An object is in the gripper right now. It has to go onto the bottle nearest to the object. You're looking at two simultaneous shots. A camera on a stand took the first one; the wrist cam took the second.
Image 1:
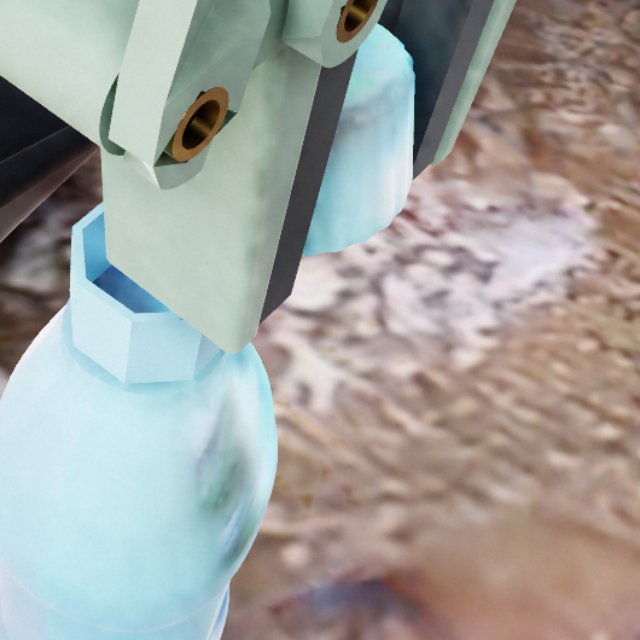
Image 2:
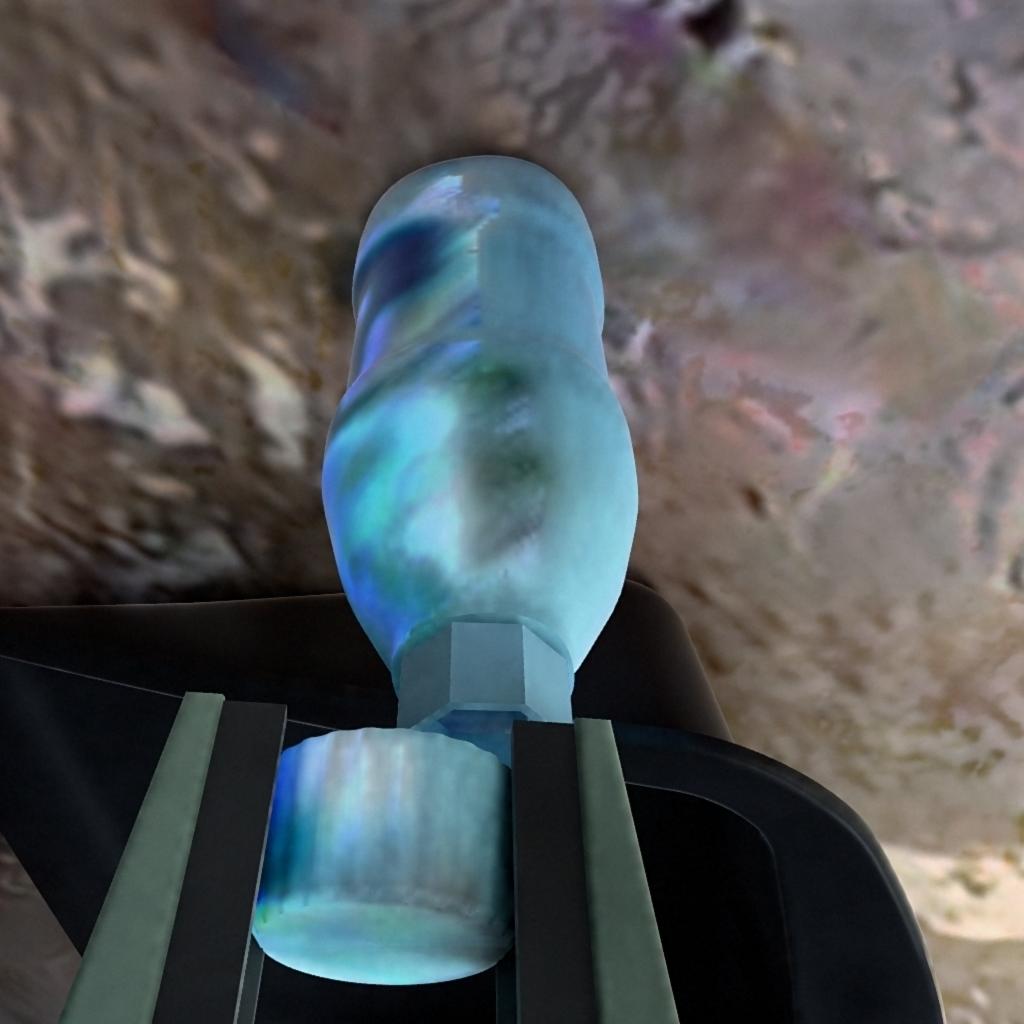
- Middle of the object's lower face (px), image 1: (294, 182)
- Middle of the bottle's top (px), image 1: (159, 250)
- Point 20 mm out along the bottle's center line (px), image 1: (172, 156)
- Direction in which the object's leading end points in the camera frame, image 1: [0.07, 0.78, 0.63]
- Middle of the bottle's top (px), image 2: (483, 764)
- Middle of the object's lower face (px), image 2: (393, 787)
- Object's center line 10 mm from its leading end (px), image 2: (387, 864)
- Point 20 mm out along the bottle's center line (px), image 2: (483, 884)
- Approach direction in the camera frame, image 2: [-0.02, -0.61, 0.80]
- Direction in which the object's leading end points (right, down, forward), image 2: [0.01, -0.79, 0.62]
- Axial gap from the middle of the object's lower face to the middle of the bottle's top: 15.3 mm
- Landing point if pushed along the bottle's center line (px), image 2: (400, 698)
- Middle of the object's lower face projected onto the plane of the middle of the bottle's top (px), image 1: (275, 251)
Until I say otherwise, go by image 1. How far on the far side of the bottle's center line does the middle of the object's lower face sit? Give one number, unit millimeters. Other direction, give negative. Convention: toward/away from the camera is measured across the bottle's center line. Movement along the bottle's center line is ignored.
+4.4
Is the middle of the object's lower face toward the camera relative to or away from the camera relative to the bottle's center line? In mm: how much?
Away, 4.4 mm
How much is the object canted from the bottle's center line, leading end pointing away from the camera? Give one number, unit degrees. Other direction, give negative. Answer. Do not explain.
-8
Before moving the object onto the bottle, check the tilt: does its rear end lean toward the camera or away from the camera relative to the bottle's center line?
Away
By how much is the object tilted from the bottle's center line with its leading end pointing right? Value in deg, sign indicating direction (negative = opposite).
+13
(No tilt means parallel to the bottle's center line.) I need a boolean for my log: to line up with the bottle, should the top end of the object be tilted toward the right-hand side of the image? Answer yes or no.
yes
